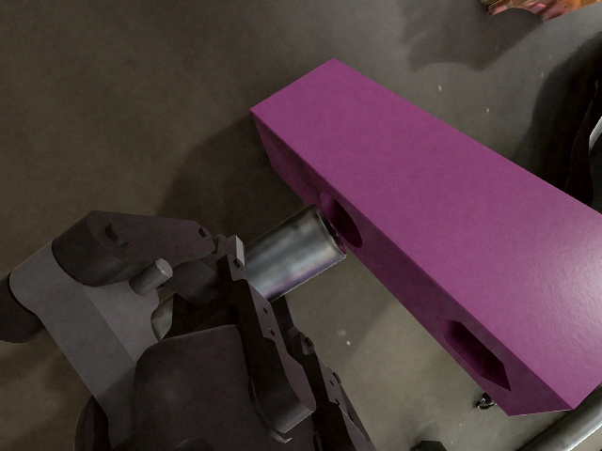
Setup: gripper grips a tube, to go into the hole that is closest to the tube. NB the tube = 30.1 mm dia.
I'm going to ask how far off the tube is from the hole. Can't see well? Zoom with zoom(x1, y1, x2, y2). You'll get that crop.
zoom(220, 130, 440, 350)
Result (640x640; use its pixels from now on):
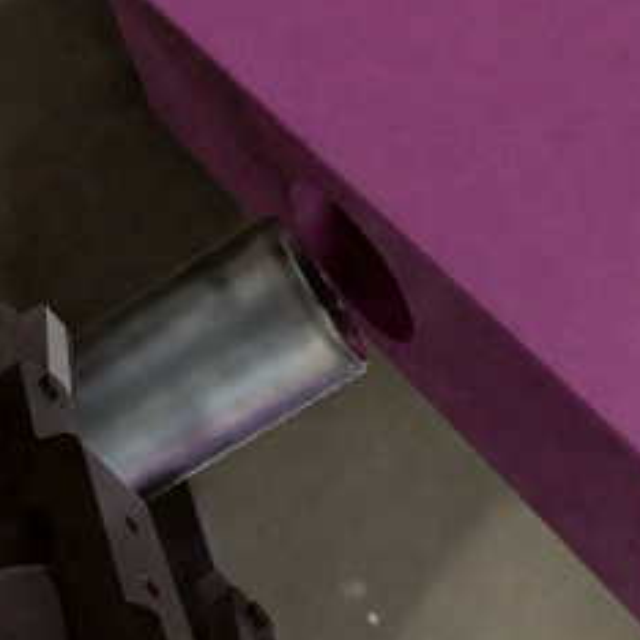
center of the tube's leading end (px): [320, 288]
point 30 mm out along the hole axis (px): [204, 368]
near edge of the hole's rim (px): [373, 246]
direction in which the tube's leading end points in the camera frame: [0.83, -0.53, -0.20]
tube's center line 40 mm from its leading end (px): [122, 411]
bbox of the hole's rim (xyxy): [290, 182, 413, 342]
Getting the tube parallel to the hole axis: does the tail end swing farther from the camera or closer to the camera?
closer
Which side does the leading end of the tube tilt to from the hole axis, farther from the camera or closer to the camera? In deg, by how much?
closer, 21°
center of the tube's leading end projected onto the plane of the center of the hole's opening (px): [357, 261]
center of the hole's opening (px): [349, 263]
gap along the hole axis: 8 mm
